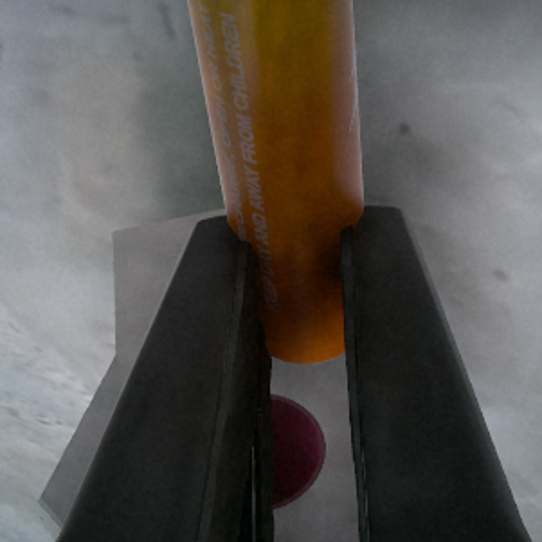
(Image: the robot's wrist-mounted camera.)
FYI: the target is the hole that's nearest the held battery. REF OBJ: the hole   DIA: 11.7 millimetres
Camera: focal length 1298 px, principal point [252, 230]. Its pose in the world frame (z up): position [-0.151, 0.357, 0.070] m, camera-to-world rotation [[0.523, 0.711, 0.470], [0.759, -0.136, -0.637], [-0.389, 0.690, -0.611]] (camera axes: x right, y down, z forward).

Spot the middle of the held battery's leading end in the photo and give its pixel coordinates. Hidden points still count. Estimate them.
[308, 323]
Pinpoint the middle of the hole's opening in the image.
[254, 451]
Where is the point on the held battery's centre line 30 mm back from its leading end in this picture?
[277, 60]
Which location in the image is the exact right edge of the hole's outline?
[319, 440]
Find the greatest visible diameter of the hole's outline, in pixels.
133 px
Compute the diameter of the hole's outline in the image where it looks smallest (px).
109 px
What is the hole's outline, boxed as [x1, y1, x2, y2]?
[188, 397, 320, 508]
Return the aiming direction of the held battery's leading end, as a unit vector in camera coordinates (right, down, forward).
[0.10, 0.63, 0.77]
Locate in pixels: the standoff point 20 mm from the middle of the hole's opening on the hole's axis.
[225, 303]
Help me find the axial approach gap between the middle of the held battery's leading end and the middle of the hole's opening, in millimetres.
12.0 mm
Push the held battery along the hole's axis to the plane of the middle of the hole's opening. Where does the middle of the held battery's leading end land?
[319, 409]
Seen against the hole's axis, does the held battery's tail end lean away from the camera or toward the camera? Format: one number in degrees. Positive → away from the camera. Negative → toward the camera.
-5
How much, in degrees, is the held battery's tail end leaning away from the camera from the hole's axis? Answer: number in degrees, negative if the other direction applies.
-5
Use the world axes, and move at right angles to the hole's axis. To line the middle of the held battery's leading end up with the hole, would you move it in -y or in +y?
-y
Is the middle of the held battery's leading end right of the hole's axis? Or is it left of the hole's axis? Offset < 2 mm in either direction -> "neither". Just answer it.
right
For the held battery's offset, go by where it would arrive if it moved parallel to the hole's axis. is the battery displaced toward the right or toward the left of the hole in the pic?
toward the right
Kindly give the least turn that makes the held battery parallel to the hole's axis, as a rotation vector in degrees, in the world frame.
[-2, -4, 2]
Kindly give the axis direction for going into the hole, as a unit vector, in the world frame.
[0.89, -0.46, 0.00]
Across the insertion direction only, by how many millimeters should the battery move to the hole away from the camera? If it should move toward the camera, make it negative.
-3.4 mm
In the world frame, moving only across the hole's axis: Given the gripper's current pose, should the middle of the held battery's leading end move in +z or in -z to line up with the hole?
+z
